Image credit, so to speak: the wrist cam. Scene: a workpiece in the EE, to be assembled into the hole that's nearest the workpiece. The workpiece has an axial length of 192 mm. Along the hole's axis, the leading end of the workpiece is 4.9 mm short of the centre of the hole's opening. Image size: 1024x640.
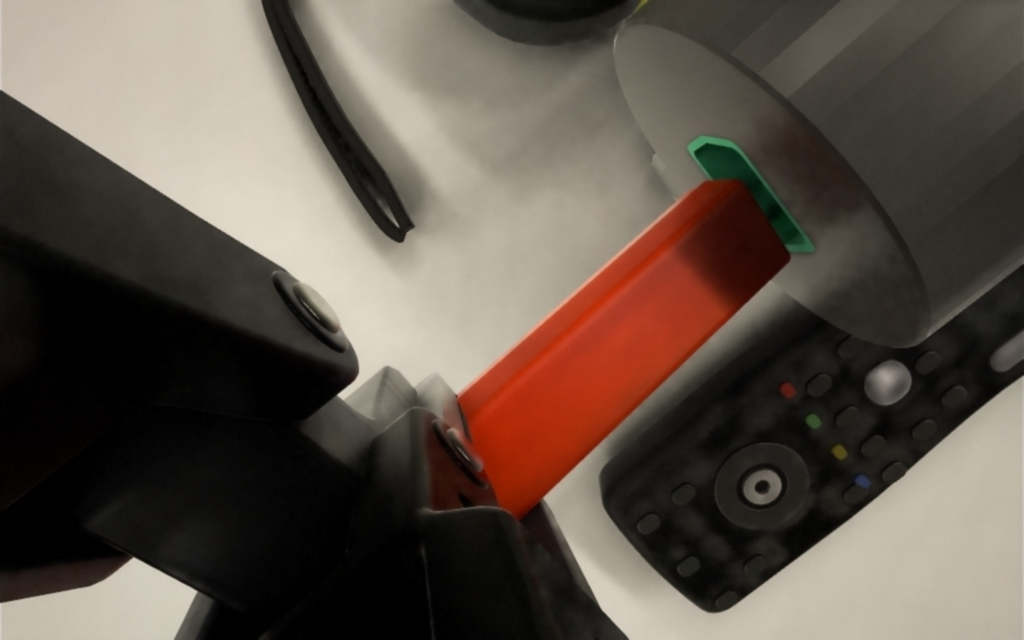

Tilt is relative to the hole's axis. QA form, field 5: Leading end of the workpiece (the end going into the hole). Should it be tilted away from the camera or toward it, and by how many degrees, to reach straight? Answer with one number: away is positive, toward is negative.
-19°
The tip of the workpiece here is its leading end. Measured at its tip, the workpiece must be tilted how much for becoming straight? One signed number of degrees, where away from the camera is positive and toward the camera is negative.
-19°
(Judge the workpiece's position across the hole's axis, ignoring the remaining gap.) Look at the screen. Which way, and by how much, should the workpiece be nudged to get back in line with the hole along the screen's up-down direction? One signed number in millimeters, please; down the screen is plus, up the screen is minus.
-2.9 mm
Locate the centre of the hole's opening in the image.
[746, 195]
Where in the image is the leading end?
[736, 224]
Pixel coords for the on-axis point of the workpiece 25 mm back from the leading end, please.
[639, 313]
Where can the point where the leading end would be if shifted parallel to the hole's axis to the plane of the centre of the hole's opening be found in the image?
[757, 206]
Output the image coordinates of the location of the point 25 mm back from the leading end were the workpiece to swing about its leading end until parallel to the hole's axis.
[629, 315]
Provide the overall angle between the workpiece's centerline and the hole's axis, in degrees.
19
